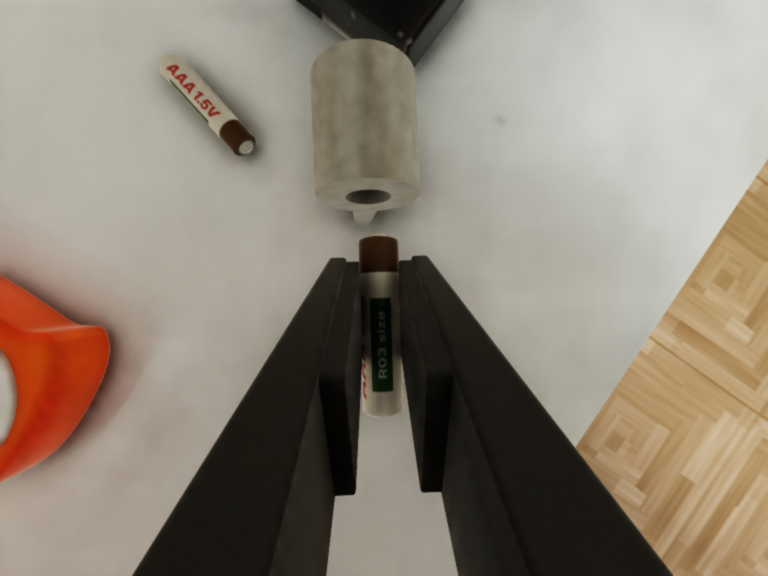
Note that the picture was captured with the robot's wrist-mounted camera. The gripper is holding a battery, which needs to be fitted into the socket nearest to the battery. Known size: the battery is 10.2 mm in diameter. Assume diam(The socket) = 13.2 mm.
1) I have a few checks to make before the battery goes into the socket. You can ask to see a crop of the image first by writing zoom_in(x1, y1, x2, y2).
zoom_in(270, 110, 560, 400)
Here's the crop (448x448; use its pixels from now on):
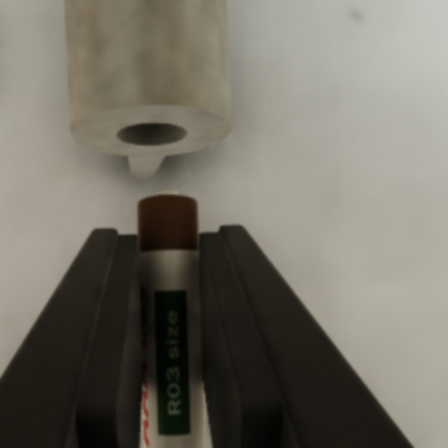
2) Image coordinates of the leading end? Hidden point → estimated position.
[166, 192]
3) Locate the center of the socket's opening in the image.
[152, 135]
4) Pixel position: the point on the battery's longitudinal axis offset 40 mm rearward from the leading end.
[174, 436]
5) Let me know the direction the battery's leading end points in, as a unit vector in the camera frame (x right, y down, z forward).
[-0.03, -1.00, 0.03]
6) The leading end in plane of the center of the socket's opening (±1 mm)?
no
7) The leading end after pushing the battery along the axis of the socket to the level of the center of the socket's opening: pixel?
[163, 115]
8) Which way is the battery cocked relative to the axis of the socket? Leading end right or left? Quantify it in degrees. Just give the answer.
right, 1°
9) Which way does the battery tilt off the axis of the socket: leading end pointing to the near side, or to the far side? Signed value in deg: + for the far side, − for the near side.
+1
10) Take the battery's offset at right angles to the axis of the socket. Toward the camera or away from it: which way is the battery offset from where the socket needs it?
Toward
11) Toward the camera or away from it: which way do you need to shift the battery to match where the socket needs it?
Away
